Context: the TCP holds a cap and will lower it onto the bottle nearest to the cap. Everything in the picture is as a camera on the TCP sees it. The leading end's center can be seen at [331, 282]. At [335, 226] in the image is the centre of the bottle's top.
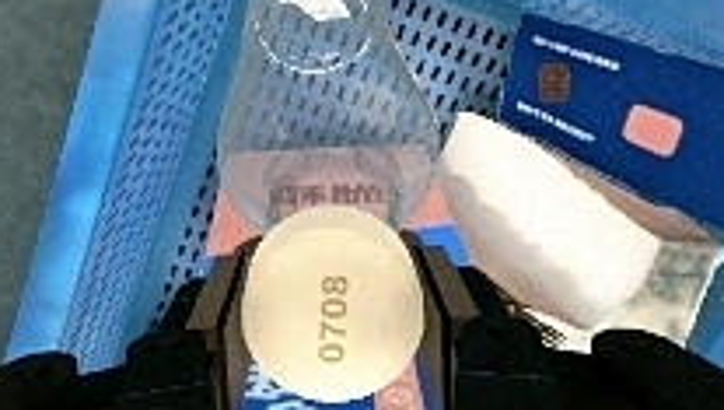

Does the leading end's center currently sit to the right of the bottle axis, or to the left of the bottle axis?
left
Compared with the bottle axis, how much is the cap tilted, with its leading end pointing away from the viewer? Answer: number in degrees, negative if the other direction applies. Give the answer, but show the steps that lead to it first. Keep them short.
If it were straight, the cap would be seen about 37° from end-on
It's seen about 25° from end-on
Its back end leans 37 - 25 = 12° toward the viewer, so its leading end points away from the viewer
Answer: 12
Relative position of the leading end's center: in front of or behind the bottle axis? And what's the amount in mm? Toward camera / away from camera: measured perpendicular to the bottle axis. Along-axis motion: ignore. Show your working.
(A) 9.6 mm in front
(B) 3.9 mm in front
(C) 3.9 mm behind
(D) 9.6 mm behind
Leading end at [331, 282], bottle at [335, 226]
Gap along the axis ≈ 7.0 mm
Pushed straight on, it lands at [330, 263]
Its miss has a component of 36.7 px away from the viewer
Scale that way ≈ 3.81 px/mm
Offset = 36.7 / 3.81 = 9.6 mm
Answer: D
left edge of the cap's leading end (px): [248, 289]
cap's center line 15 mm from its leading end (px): [333, 316]
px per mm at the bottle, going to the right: 4.5
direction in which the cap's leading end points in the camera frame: [0.00, -0.16, 0.99]
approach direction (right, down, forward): [-0.03, -0.37, 0.93]
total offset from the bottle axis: 9.8 mm
